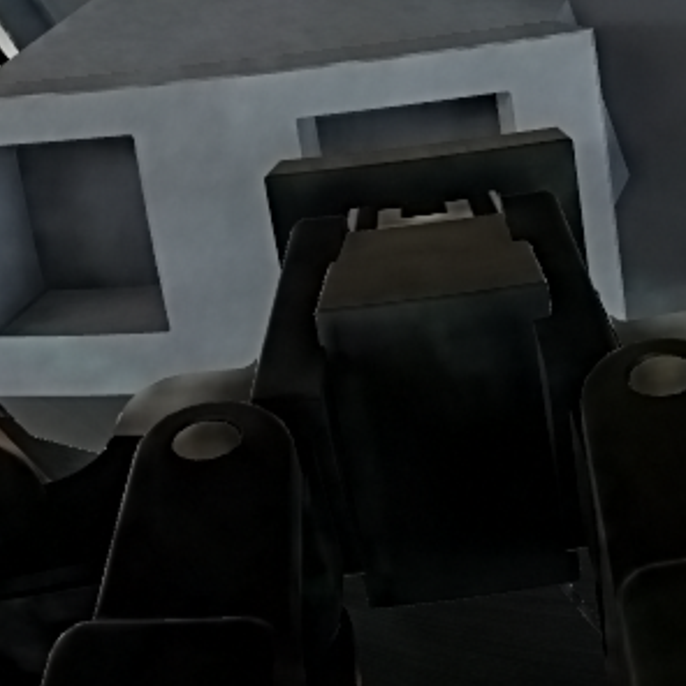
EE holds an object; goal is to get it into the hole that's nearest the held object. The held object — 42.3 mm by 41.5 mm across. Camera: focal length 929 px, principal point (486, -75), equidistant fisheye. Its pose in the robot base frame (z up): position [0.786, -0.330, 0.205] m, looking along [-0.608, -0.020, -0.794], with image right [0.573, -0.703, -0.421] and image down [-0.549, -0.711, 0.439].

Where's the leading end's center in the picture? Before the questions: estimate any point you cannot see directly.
(437, 276)
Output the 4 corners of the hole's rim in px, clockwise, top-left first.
(296, 117), (512, 90), (538, 291), (328, 319)
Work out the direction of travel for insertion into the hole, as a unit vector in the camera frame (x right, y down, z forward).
[-0.09, 0.07, 0.99]
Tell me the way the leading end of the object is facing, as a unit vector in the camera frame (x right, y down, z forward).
[-0.08, 0.09, 0.99]
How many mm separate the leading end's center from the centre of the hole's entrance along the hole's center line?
Hard to tell from nearly end-on: probably 44 to 65 mm. A look from the side would help.
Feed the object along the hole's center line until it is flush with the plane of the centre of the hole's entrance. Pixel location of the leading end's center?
(426, 197)
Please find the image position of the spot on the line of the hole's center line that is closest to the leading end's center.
(426, 292)
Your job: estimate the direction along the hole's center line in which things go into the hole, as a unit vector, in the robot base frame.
[-0.69, 0.00, -0.72]
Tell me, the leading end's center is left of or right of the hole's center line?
Right
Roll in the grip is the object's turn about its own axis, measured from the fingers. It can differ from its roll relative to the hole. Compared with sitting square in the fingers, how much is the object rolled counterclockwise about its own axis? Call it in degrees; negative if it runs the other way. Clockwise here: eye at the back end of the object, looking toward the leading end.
0
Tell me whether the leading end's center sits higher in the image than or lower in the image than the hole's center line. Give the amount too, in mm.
2.5 mm higher
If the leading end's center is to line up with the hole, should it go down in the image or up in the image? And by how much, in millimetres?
2.5 mm down
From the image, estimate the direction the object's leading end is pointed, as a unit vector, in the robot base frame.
[-0.70, -0.03, -0.72]
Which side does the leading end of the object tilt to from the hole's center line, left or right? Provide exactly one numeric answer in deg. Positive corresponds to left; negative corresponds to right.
-1
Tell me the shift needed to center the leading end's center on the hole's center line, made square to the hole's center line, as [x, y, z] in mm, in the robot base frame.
[-2.1, -0.6, 2.0]
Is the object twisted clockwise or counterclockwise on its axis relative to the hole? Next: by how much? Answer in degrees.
0°
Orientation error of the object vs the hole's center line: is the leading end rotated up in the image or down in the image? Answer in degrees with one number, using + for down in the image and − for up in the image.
1
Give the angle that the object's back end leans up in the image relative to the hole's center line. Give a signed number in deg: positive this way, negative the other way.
1
